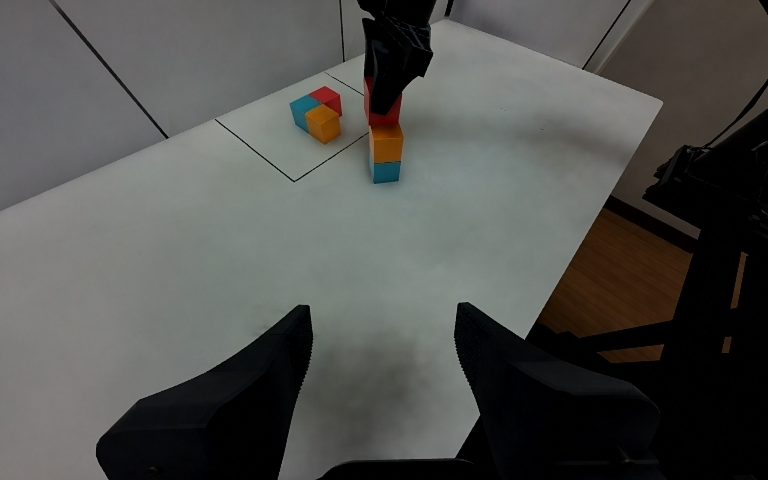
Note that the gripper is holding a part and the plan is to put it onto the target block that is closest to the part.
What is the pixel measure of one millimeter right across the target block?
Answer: 0.8
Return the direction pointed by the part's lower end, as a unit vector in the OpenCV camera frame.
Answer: [-0.09, 0.52, 0.85]
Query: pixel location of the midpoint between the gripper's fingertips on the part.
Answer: (373, 103)
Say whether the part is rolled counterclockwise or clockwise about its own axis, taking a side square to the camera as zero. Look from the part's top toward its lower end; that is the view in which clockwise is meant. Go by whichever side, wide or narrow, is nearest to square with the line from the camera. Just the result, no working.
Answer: counterclockwise
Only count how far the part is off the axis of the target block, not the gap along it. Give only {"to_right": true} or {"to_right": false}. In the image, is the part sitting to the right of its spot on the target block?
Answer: {"to_right": false}
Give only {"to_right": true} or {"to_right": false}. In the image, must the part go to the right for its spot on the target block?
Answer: {"to_right": true}
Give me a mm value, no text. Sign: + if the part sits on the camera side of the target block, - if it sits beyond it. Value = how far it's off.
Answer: -20.7
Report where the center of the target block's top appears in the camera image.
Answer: (386, 128)
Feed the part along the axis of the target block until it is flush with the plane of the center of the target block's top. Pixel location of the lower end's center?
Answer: (380, 118)
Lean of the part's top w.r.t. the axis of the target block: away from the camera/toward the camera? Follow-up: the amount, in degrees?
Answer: 1.5° away
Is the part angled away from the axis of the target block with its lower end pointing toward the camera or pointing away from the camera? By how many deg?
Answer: 1.5° toward
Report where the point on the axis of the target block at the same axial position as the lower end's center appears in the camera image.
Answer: (386, 126)
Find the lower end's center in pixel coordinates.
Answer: (380, 116)
